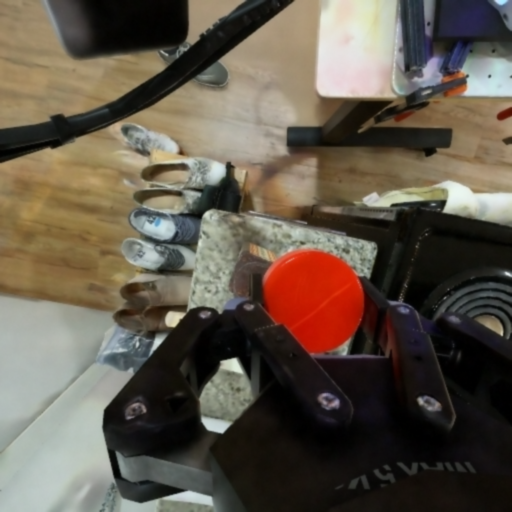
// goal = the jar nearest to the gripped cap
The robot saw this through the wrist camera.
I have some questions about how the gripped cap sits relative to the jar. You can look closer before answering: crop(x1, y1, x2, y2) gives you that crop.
crop(150, 130, 410, 390)
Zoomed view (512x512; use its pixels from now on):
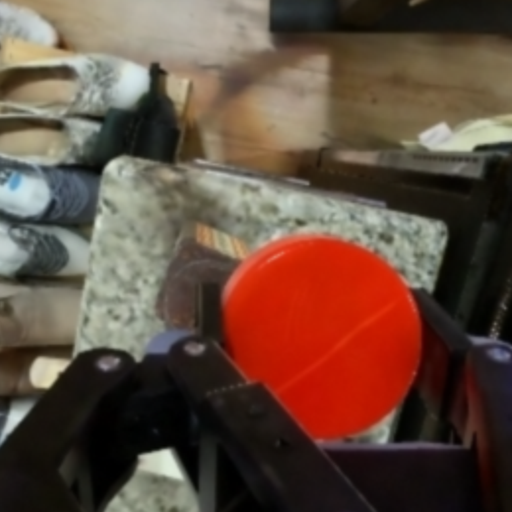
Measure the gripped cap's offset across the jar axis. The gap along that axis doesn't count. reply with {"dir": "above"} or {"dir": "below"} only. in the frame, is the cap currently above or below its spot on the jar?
{"dir": "above"}
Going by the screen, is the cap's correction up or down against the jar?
The correction is down on the screen.
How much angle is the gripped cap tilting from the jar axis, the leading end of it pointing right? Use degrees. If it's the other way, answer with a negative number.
0
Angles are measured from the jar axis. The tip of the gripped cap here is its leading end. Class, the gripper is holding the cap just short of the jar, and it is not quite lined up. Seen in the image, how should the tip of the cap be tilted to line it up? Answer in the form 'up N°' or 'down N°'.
up 6°
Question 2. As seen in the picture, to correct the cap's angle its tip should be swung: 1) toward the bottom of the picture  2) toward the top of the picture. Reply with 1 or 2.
2
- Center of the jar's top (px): (208, 314)
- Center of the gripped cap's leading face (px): (306, 325)
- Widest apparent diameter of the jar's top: 92 px
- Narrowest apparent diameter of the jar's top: 88 px
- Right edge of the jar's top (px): (255, 314)
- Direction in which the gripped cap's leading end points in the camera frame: [0.00, -0.07, 1.00]
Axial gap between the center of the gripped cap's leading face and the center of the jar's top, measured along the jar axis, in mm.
Unclear at this size: probably 103 to 134 mm. A closer look would settle it.
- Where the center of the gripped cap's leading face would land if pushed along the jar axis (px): (264, 250)
